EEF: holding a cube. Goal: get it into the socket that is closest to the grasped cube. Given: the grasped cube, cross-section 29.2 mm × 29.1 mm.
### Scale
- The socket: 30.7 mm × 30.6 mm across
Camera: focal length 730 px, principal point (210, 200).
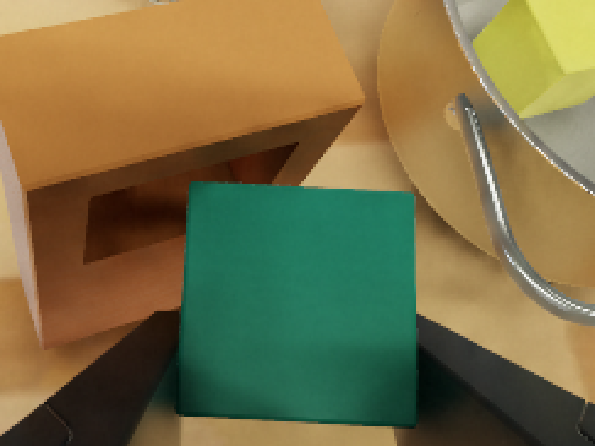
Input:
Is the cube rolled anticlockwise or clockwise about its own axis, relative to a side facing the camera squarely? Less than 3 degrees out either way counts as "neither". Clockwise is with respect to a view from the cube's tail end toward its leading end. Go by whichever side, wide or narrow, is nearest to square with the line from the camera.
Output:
clockwise
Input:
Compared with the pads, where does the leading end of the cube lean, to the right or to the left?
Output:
right
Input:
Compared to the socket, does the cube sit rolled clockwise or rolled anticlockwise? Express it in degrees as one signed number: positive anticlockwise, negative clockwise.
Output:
12
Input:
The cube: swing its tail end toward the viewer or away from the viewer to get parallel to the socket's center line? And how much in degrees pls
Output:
toward, 1 degree
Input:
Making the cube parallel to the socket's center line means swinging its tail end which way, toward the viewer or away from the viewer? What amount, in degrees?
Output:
toward, 1 degree
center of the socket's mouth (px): (182, 208)
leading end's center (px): (290, 210)
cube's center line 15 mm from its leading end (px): (287, 312)
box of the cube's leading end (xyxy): [188, 179, 415, 234]
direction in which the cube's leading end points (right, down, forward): [0.05, -0.97, 0.24]
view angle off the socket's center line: 73 degrees
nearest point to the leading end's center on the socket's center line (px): (198, 250)
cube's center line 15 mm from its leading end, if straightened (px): (330, 305)
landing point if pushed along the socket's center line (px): (273, 168)
